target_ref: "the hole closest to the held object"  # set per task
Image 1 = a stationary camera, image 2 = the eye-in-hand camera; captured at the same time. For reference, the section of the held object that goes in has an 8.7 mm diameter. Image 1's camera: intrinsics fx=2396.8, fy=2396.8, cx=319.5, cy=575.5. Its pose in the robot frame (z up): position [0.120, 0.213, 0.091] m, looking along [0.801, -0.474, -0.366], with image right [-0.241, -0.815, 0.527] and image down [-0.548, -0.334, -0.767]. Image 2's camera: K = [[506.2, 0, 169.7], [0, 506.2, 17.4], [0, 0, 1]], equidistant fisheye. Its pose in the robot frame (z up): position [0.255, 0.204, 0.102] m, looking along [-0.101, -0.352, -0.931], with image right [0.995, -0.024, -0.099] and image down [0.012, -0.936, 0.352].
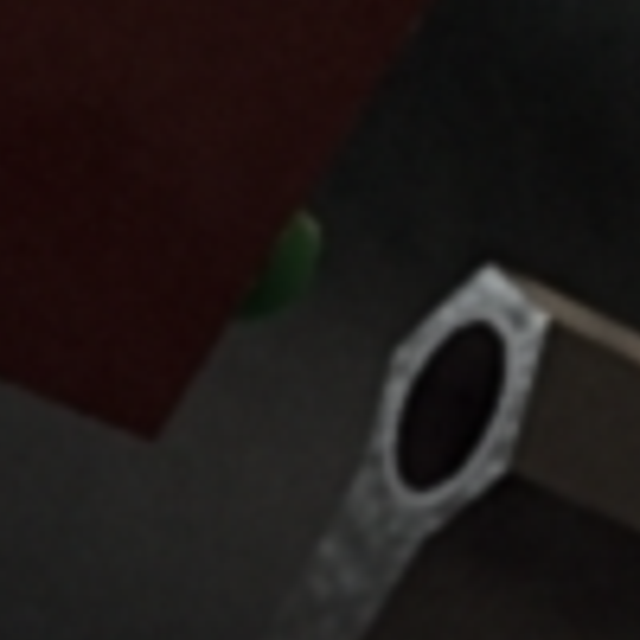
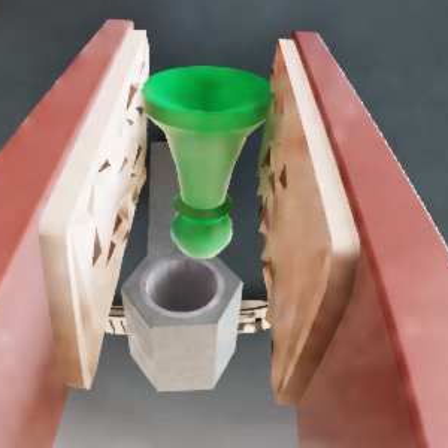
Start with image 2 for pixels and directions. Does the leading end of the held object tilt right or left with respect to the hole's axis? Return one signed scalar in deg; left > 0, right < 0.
+1.7
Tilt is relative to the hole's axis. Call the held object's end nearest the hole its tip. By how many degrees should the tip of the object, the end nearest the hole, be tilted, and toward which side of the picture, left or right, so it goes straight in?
1.7° to the right
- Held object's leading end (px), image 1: (308, 272)
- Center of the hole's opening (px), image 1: (448, 405)
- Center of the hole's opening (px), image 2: (182, 284)
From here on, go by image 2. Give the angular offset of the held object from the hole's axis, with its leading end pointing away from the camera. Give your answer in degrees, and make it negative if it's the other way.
-7.3
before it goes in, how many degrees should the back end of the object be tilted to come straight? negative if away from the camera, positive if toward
+7.3°
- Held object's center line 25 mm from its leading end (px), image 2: (207, 97)
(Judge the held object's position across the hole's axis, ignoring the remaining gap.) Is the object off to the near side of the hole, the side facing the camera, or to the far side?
near
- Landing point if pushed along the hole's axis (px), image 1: (460, 345)
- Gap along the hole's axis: 12 mm
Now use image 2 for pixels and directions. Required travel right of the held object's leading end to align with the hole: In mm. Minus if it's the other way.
-3
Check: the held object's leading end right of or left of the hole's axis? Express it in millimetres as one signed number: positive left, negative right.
-3
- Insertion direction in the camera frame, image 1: [0.81, 0.33, 0.47]
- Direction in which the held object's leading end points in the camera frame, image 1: [0.88, 0.24, 0.41]
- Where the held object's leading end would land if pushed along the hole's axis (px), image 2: (199, 299)
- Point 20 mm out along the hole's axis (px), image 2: (180, 198)
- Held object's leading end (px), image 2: (200, 250)
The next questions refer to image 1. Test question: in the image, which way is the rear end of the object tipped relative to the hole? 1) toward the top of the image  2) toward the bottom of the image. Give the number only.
2
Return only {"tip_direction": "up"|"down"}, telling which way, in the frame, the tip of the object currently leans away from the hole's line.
{"tip_direction": "up"}
